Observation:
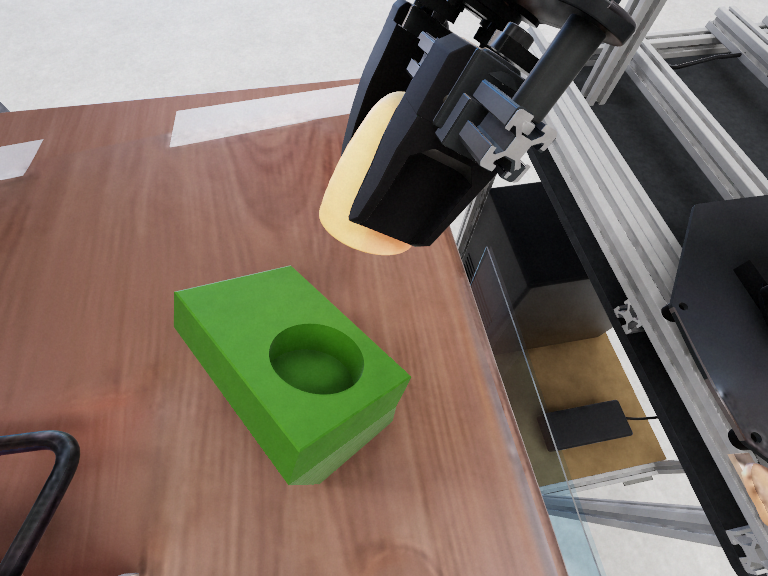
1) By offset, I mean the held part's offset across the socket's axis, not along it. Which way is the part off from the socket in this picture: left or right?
right
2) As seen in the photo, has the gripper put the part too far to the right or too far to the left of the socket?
It has put it too far to the right.
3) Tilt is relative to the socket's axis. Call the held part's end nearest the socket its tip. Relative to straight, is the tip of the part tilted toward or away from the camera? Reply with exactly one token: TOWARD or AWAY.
AWAY
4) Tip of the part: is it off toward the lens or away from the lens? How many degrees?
Away from the lens, 6.7°
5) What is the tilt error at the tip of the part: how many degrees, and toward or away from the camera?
6.7° away from the camera
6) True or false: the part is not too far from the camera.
False
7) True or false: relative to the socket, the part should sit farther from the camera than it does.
False
